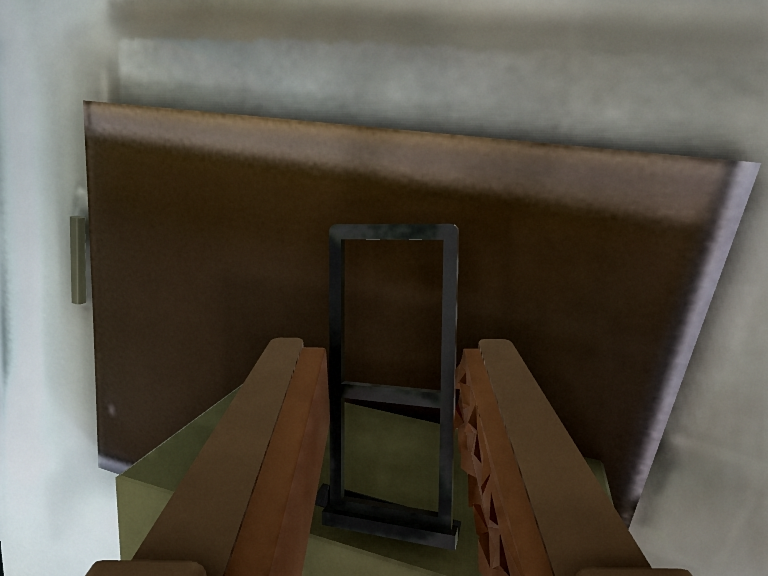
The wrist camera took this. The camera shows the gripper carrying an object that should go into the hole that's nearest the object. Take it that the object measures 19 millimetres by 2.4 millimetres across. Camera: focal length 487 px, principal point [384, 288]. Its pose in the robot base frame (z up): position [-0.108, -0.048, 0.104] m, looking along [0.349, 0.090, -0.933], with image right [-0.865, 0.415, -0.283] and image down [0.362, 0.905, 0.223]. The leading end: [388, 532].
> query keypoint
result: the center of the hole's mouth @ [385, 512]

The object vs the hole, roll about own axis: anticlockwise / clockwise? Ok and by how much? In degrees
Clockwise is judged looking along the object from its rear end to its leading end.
Clockwise, 1°
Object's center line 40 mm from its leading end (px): [390, 243]
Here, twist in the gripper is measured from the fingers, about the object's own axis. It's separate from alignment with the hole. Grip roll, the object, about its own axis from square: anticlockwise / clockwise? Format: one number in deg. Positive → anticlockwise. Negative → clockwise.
-16
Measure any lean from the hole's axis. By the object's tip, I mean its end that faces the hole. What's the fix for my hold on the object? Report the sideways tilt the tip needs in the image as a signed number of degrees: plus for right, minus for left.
-5°
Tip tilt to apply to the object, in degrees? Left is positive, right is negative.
+5°
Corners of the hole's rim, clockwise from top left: [328, 485], [454, 520], [449, 542], [316, 504]
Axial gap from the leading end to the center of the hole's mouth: 4.7 mm
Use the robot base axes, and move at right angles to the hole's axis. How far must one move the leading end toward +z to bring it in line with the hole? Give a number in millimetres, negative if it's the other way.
-9.1
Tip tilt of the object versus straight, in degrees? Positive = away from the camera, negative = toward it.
-9°
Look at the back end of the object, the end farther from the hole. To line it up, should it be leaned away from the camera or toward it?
Toward it
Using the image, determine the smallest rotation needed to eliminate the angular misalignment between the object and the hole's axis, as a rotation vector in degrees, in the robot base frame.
[-7, 4, -7]
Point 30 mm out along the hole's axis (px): [403, 337]
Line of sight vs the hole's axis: 51°
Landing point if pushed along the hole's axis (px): [385, 559]
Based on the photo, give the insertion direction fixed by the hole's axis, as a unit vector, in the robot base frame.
[0.51, 0.86, 0.00]
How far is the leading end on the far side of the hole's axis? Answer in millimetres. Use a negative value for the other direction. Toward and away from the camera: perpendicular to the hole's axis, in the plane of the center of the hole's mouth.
-9.5
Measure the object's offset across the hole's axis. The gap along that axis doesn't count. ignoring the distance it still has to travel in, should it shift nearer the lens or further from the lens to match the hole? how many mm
further from the lens, 9.5 mm
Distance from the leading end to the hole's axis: 9.5 mm
